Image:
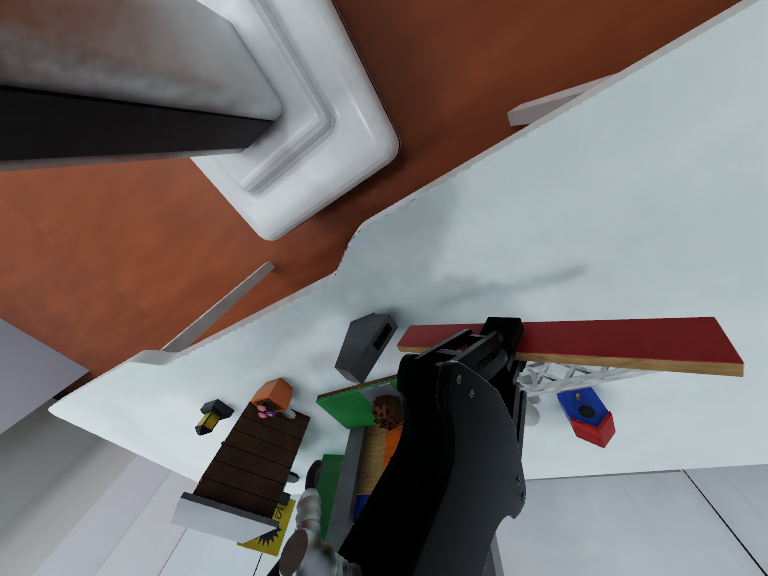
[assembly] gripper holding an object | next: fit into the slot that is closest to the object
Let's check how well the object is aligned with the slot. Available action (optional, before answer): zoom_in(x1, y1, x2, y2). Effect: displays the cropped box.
zoom_in(350, 270, 460, 380)
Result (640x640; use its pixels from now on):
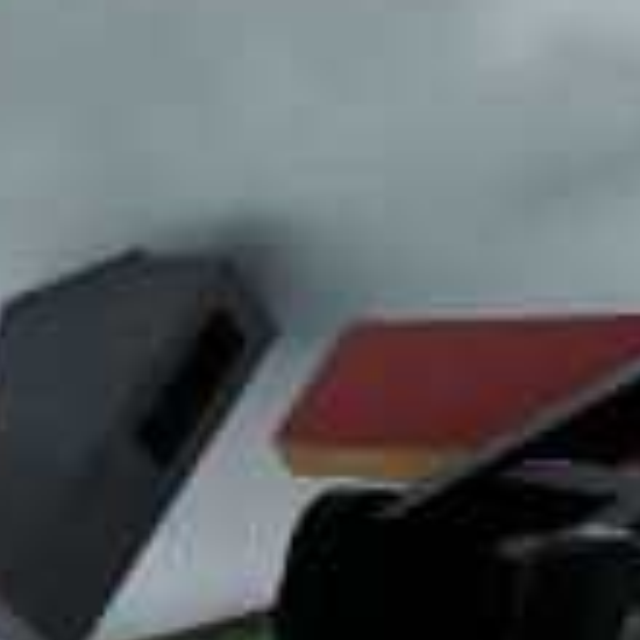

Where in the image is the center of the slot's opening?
(192, 386)

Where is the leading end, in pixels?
(319, 396)

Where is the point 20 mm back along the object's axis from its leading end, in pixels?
(439, 398)

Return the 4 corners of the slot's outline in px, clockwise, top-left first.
(219, 302), (247, 341), (163, 473), (130, 434)

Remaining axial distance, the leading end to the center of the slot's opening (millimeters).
25.6 mm

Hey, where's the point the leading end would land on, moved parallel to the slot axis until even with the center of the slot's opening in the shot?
(192, 384)

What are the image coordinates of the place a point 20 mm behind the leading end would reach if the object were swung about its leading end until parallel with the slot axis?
(437, 407)

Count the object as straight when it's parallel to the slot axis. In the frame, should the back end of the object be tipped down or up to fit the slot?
down

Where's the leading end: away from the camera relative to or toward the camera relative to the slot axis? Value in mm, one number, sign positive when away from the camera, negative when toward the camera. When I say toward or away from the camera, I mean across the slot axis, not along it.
0.1

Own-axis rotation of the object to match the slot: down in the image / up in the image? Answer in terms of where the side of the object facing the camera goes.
down

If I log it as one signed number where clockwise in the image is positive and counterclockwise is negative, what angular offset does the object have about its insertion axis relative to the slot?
6°
